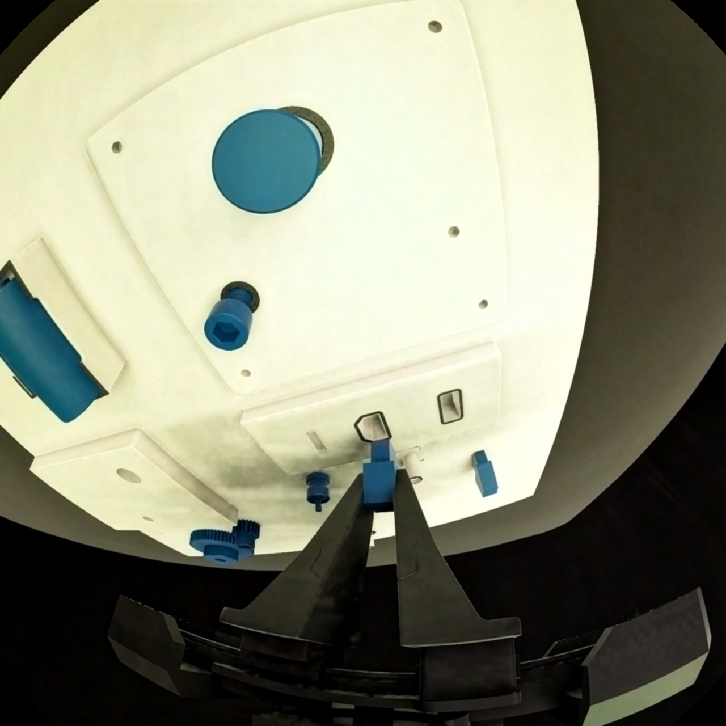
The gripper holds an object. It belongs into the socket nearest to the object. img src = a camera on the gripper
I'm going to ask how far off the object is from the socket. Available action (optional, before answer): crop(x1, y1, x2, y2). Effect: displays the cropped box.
crop(300, 360, 480, 540)
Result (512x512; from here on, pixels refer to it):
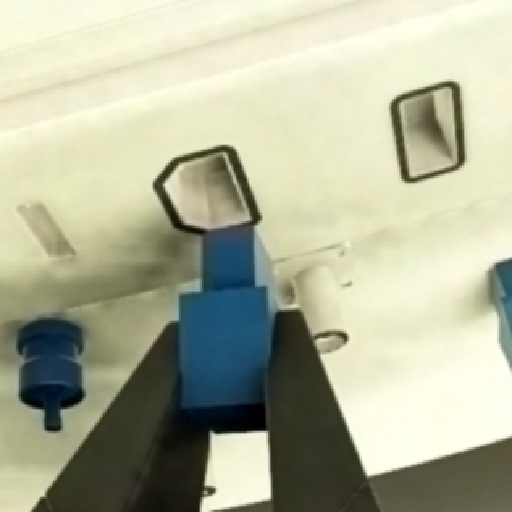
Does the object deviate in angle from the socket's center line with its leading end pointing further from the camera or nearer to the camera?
Nearer
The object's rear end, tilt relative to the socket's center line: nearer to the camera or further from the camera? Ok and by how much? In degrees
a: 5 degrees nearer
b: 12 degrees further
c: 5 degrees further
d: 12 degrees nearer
b
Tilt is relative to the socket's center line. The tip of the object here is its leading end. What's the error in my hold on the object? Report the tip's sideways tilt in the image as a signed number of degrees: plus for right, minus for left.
8°
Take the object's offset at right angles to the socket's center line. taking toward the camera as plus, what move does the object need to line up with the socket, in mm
-2 mm
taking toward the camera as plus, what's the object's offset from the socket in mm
+2 mm
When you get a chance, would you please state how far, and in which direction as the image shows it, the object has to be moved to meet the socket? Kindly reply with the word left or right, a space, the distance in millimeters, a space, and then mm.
left 3 mm
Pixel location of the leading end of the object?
(237, 247)
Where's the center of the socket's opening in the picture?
(206, 196)
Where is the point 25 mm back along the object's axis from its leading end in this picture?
(241, 409)
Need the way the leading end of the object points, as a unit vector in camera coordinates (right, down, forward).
[0.00, -0.80, 0.60]
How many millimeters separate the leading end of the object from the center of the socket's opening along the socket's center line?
12 mm
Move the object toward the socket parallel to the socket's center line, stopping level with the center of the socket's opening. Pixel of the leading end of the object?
(226, 184)
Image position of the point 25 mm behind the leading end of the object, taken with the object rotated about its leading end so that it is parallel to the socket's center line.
(263, 396)
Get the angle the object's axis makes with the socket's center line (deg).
14 degrees
